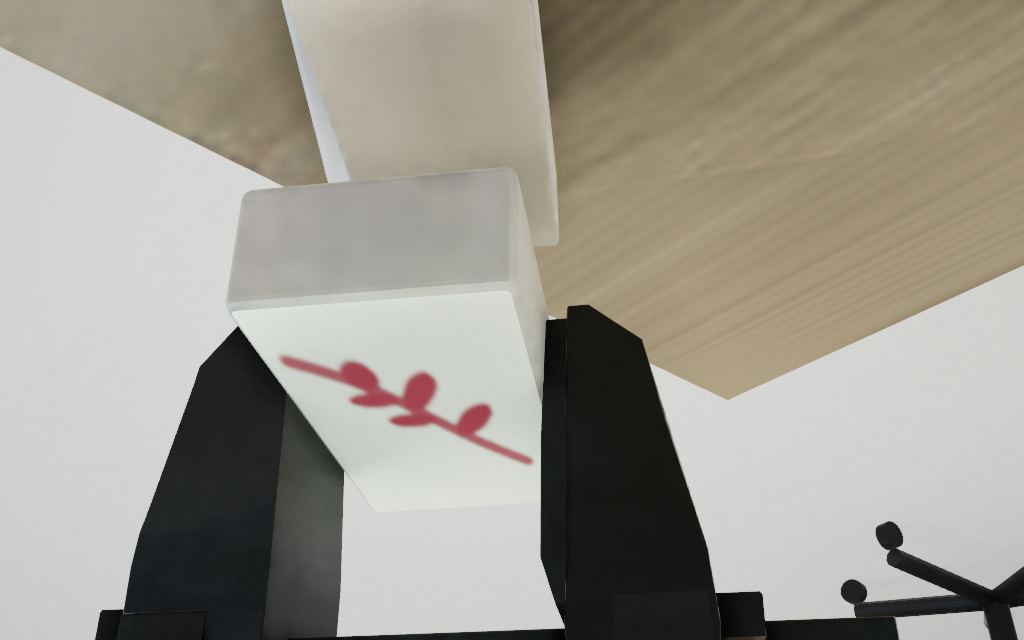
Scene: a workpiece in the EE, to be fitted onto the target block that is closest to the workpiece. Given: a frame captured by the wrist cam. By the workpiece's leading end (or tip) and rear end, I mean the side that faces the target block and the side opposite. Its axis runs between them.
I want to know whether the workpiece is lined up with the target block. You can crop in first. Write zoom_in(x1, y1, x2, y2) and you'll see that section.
zoom_in(140, 0, 770, 630)
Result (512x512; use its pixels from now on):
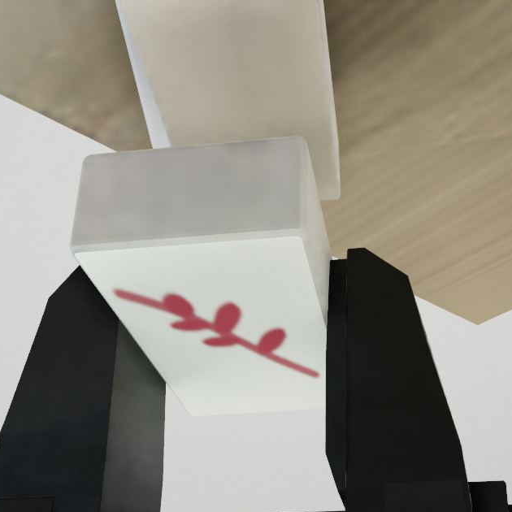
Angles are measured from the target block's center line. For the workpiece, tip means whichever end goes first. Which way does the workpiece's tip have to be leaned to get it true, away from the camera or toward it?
Away
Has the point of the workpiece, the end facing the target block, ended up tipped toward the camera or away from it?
Toward the camera
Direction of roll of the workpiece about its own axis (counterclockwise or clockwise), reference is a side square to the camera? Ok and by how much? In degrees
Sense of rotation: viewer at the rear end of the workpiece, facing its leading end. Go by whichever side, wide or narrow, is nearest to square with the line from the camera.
counterclockwise, 13°
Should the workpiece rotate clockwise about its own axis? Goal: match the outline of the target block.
yes
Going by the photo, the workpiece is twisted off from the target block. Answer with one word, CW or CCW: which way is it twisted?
CCW
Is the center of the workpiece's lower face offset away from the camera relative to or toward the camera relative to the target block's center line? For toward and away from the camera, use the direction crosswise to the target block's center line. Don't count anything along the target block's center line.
away
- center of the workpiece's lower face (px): (238, 258)
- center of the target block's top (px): (240, 100)
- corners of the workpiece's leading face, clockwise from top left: (78, 151), (305, 130), (349, 332), (193, 342)
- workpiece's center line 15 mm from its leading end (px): (234, 344)
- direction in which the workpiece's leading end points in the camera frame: [0.00, -0.87, 0.50]
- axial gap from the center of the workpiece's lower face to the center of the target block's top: 26.1 mm
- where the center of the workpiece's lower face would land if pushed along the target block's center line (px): (243, 133)
